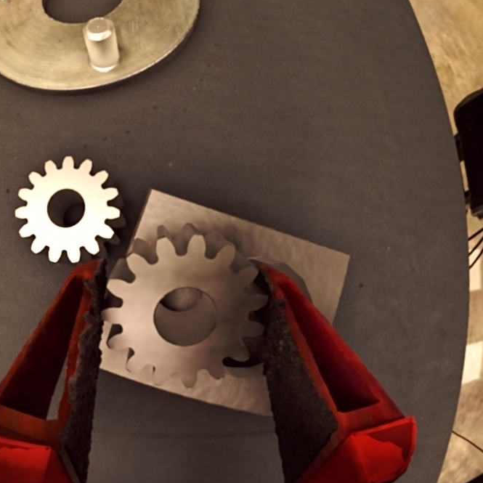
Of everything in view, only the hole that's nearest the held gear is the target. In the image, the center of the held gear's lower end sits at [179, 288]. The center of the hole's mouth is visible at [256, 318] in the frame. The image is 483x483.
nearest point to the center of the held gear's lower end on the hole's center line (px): [262, 320]
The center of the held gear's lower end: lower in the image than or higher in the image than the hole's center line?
higher
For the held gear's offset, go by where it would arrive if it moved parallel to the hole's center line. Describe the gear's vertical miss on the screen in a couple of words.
Too far up
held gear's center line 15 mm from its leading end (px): [182, 304]
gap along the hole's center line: 6.9 mm
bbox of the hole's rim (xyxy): [195, 256, 312, 377]
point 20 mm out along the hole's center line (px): [276, 325]
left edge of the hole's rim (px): [193, 322]
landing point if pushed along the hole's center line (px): [177, 288]
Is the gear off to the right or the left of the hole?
It's off to the left.
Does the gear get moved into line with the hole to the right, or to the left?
right
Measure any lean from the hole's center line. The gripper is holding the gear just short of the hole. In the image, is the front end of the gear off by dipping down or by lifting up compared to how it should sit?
up
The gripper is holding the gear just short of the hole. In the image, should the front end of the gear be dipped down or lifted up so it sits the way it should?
down
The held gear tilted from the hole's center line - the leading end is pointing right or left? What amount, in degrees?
0.5° right
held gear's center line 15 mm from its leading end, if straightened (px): [183, 290]
